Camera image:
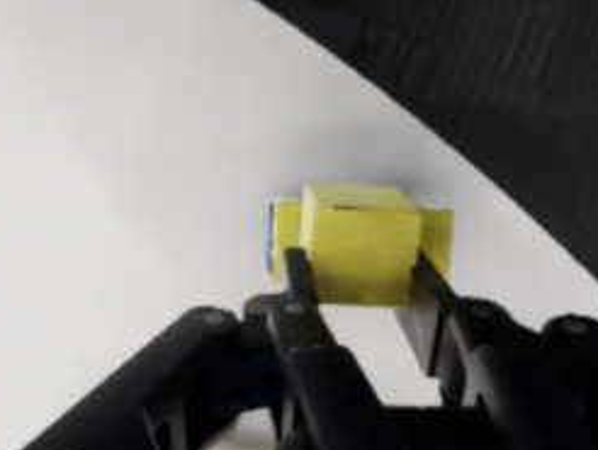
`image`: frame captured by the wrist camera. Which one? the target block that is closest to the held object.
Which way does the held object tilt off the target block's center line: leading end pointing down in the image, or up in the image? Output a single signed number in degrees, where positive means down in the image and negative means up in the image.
-13

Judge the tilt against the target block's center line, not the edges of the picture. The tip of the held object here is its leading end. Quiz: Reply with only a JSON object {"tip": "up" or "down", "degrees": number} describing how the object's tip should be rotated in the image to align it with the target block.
{"tip": "down", "degrees": 13}

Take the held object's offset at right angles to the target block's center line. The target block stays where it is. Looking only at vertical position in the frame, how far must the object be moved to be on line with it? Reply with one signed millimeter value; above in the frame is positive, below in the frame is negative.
-6.7 mm

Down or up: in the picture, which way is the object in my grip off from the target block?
up

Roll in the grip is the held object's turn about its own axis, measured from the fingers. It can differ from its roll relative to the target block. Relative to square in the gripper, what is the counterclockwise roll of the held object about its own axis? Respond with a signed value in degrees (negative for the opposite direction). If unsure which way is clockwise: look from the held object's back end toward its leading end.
-2

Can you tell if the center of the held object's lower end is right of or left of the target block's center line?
left

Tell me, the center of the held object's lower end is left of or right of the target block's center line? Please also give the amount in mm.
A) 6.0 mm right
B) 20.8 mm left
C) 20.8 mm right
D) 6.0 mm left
D
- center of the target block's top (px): [362, 247]
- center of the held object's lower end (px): [347, 228]
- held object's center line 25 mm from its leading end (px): [361, 256]
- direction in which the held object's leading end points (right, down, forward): [0.03, -0.32, 0.95]
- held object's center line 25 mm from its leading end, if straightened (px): [361, 236]
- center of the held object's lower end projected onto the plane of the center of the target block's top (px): [344, 227]
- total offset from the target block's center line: 9.0 mm
